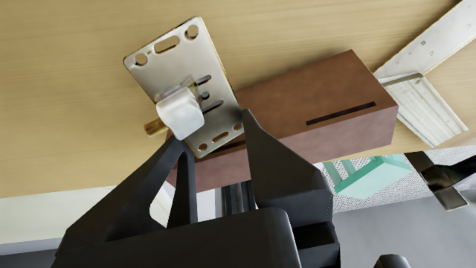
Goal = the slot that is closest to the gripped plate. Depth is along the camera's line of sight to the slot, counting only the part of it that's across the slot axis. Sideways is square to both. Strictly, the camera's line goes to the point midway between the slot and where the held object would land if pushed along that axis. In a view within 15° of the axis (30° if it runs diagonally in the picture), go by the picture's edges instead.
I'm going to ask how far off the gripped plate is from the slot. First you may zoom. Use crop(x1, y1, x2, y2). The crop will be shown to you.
crop(110, 0, 290, 180)
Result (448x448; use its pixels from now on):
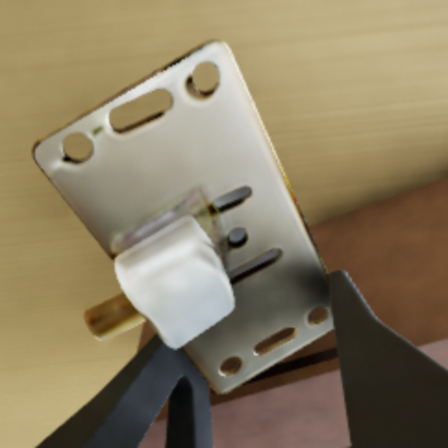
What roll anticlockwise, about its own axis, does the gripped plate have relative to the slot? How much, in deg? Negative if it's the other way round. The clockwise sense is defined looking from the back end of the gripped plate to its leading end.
22
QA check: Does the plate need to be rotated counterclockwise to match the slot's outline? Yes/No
No
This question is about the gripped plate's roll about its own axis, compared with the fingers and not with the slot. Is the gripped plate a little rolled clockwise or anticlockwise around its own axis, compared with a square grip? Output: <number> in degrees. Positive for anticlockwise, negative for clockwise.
20
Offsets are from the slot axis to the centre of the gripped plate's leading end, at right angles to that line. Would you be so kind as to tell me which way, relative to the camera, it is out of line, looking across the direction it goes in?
Toward the camera
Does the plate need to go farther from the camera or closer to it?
Farther from the camera, by 8.1 mm.
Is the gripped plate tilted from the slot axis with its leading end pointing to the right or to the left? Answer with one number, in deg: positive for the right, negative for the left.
-4
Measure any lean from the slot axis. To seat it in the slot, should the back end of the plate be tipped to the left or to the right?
left
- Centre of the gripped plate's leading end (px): (282, 358)
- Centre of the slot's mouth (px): (275, 370)
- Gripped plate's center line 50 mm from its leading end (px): (192, 199)
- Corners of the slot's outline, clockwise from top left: (211, 383), (343, 344), (345, 355), (210, 394)
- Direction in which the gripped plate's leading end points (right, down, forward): [0.30, 0.65, 0.70]
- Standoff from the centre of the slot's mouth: 10.0 mm
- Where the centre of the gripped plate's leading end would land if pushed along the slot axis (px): (298, 380)
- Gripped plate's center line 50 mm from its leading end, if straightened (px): (176, 208)
